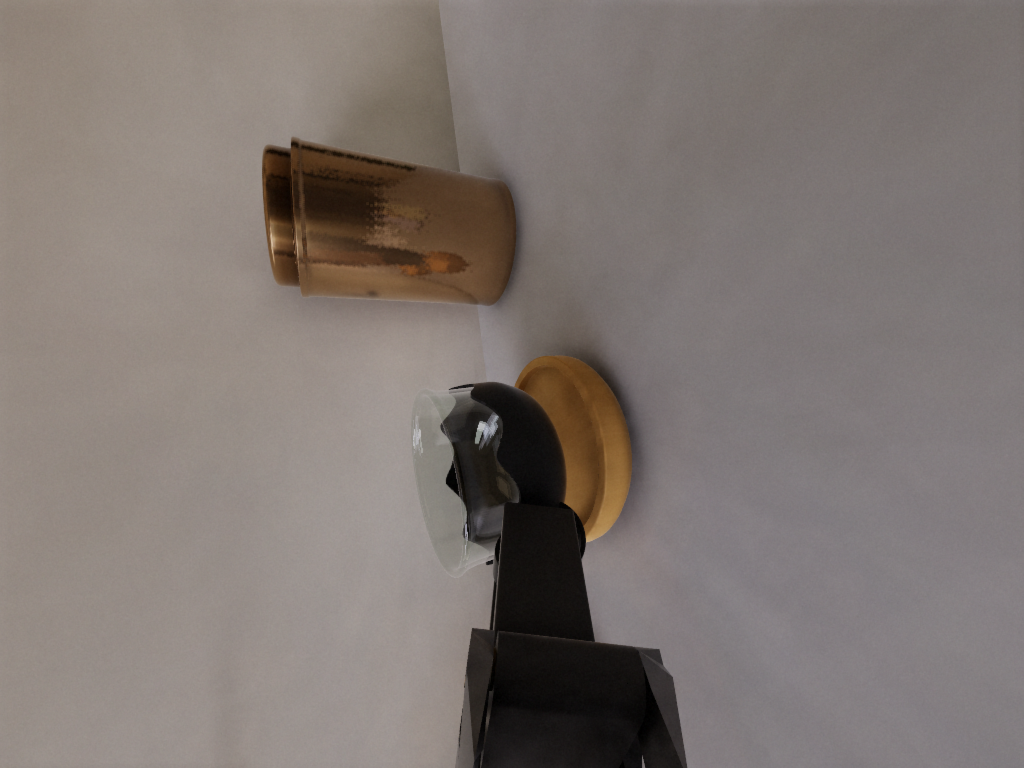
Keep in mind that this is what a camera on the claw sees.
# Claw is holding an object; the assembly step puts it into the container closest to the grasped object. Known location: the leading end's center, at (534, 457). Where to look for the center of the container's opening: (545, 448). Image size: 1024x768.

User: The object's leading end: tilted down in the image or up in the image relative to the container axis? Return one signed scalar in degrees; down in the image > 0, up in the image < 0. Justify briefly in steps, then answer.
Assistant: Leading end at (534, 457)
30 mm back along its center line: (473, 470)
If it were straight, that would be at (472, 465)
The difference has a component of 5.2 px down in the image
At about 2.37 px/mm, that's 5.2 / 2.37 = 2.2 mm
Its rear end leans asin(2.2 / 30) = 4° that way, so its leading end points up in the image
Final answer: -4

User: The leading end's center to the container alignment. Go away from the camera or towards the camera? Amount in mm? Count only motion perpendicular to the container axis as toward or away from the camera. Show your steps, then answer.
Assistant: Leading end at (534, 457), container at (545, 448)
Gap along the axis ≈ 12.2 mm
Pushed straight in, it lands at (556, 453)
Its miss has a component of 9.5 px towards the camera
Scale that way ≈ 1.03 px/mm
Offset = 9.5 / 1.03 = 9.2 mm
Final answer: 9.2 mm away
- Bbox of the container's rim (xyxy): [510, 365, 597, 536]
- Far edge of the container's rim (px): (511, 453)
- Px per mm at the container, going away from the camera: 1.0
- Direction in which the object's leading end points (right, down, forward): [0.89, -0.12, 0.44]
